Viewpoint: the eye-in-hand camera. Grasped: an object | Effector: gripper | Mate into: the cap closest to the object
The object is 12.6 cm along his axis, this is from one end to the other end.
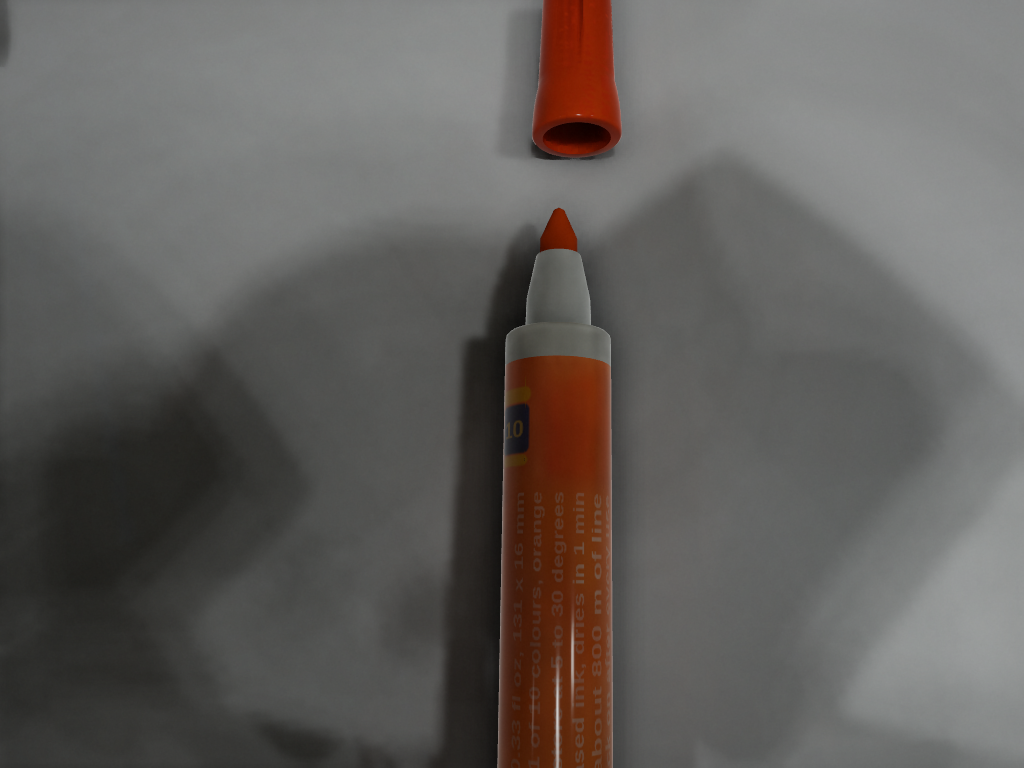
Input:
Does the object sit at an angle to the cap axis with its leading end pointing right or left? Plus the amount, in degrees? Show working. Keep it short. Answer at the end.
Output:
Leading end at (558, 207)
50 mm back along its center line: (556, 519)
If it were straight, that would be at (556, 519)
The difference has a component of 0.7 px right
At about 6.65 px/mm, that's 0.7 / 6.65 = 0.1 mm
Its rear end leans asin(0.1 / 50) = 0° that way
=> 0 degrees
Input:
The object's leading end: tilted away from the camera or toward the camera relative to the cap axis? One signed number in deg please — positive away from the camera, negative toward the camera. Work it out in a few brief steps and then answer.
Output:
If it were straight, the object would be seen about 68° from end-on
It's seen about 65° from end-on
Its rear end leans 68 - 65 = 3° toward the camera, so its leading end points away from the camera
=> 3
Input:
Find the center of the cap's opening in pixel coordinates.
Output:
(576, 138)
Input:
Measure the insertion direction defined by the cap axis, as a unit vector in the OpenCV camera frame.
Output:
[0.02, -0.99, 0.16]
